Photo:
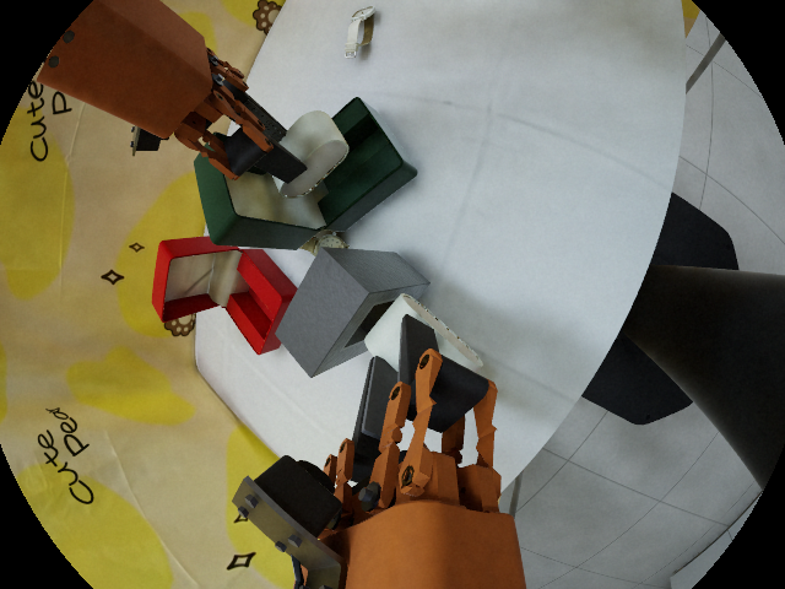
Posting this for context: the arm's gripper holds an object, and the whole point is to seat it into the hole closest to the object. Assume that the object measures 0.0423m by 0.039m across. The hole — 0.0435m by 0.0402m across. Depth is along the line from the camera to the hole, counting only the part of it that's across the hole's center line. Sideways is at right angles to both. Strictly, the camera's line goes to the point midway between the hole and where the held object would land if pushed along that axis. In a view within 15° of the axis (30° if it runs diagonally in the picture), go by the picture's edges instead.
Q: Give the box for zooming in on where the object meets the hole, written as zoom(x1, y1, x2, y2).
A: zoom(300, 260, 450, 410)
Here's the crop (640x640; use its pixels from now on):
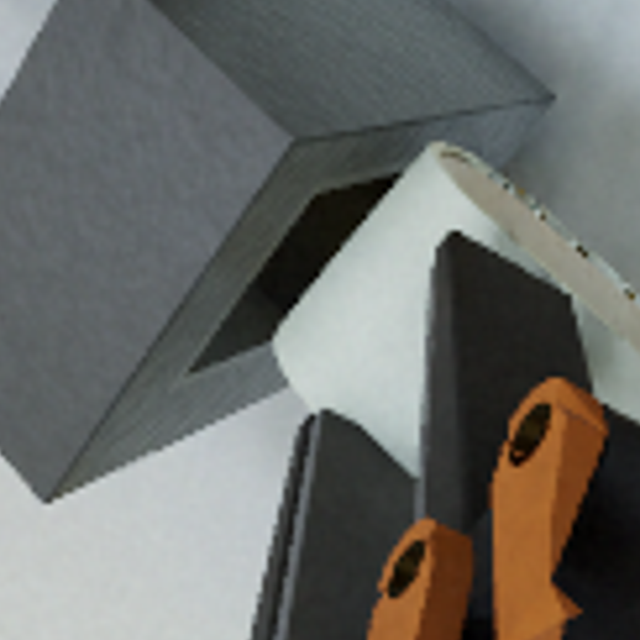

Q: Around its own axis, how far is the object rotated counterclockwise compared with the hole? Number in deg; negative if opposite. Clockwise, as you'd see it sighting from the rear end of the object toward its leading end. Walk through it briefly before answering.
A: Across its leading end, its midline runs from (287, 325) to (437, 138)
Matched to the hole, that would run from (296, 322) to (429, 139)
So it's rolled about 9° clockwise
Final answer: -9

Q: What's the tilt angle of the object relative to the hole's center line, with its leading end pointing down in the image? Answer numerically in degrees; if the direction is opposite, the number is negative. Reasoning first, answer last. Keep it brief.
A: Leading end at (360, 234)
10 mm back along its center line: (402, 274)
If it were straight, that would be at (401, 274)
The difference has a component of 0.9 px up in the image
At about 5.96 px/mm, that's 0.9 / 5.96 = 0.2 mm
Its rear end leans asin(0.2 / 10) = 1° that way, so its leading end points down in the image
Final answer: 1

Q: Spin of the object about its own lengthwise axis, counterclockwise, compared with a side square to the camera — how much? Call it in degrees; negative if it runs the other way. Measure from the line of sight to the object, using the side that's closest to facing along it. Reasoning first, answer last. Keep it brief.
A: Across its leading end, its midline runs from (287, 325) to (437, 138)
Square to the camera, that would run from (275, 325) to (445, 144)
So it's rolled about 16° counterclockwise
Final answer: 16

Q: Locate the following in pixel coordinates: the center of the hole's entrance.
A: (306, 269)

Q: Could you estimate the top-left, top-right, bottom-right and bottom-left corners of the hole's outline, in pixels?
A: (314, 194), (422, 166), (299, 328), (181, 379)

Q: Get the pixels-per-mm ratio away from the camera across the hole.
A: 1.5

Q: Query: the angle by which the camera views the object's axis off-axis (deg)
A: 75

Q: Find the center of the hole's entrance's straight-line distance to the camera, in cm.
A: 22.1 cm

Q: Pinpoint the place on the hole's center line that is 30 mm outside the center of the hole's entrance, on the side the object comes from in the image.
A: (425, 387)

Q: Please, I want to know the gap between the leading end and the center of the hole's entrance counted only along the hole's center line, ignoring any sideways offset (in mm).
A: 5.2

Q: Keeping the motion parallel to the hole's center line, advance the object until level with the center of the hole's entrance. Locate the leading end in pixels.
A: (339, 214)
